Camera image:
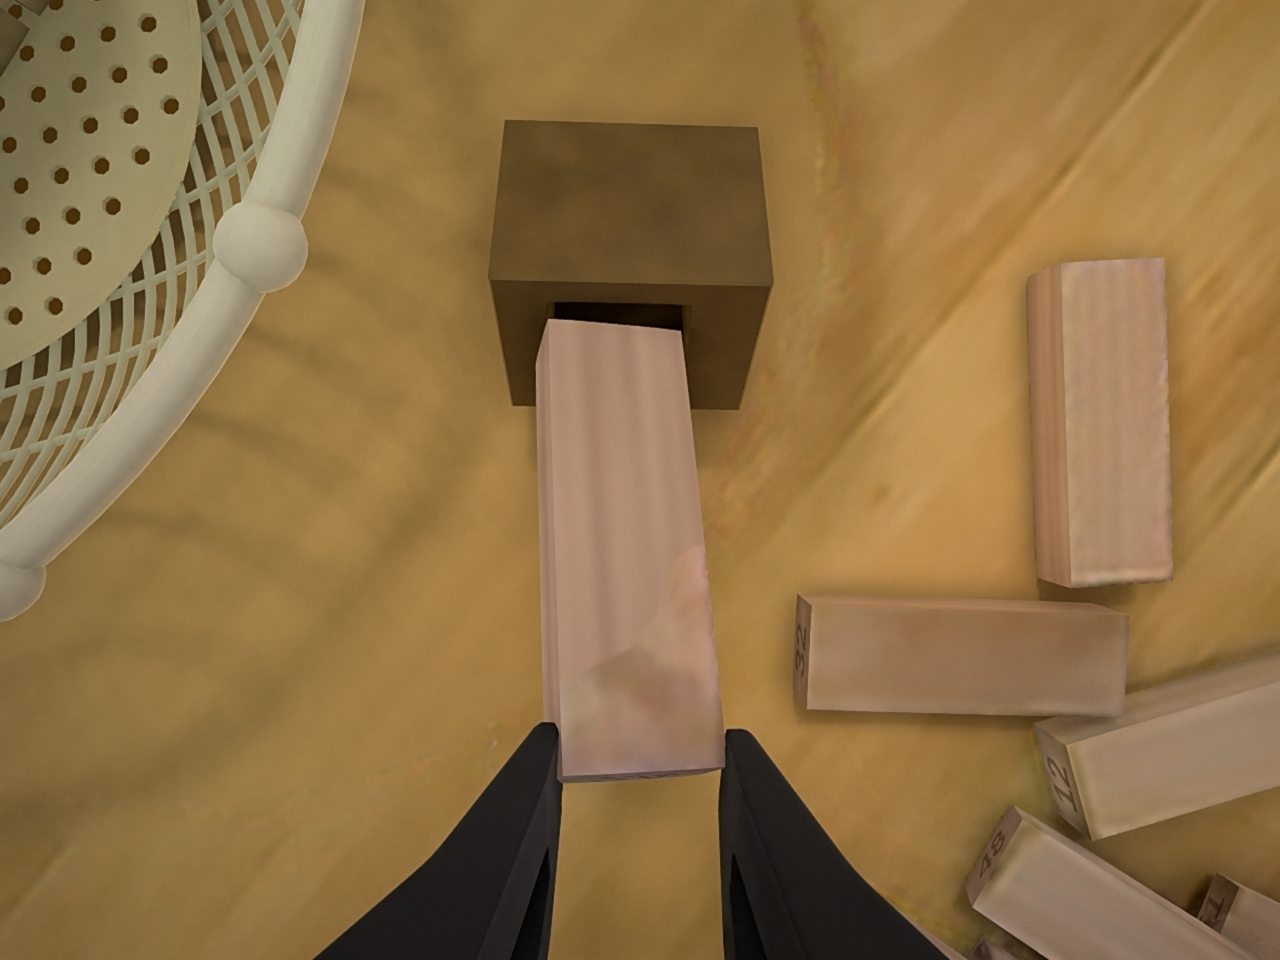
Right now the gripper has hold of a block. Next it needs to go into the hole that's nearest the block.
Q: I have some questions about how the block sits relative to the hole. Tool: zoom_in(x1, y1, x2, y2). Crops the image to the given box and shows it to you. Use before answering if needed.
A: zoom_in(240, 200, 900, 860)
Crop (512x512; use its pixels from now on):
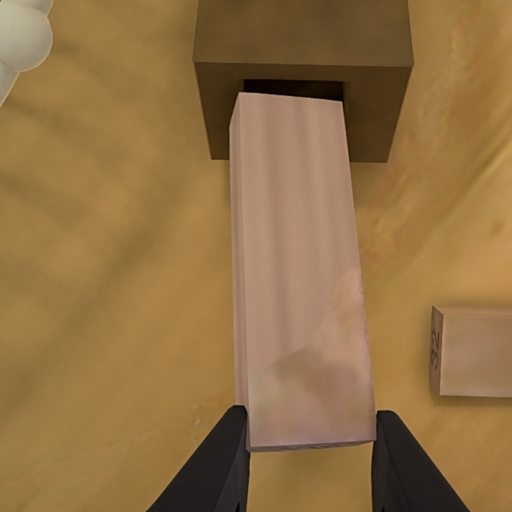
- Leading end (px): (284, 113)
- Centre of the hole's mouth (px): (293, 103)
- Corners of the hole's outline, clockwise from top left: (236, 78), (352, 81), (345, 126), (240, 124)
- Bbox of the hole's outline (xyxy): [236, 78, 352, 126]
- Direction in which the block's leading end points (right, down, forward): [-0.07, -0.92, 0.40]
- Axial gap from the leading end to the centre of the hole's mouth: 3 mm
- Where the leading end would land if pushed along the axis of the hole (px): (284, 103)
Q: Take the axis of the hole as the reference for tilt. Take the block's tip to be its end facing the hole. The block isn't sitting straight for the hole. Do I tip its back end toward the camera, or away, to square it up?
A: Toward
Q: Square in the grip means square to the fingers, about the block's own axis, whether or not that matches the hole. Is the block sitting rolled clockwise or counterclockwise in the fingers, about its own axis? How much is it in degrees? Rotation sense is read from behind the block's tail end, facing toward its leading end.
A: Clockwise, 14.2°
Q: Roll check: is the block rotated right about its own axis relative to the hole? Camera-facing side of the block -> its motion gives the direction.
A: Yes
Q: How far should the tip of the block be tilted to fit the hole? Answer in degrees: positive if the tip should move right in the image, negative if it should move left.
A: +4.0°
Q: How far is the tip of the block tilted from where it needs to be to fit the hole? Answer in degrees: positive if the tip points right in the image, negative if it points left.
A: -4.0°
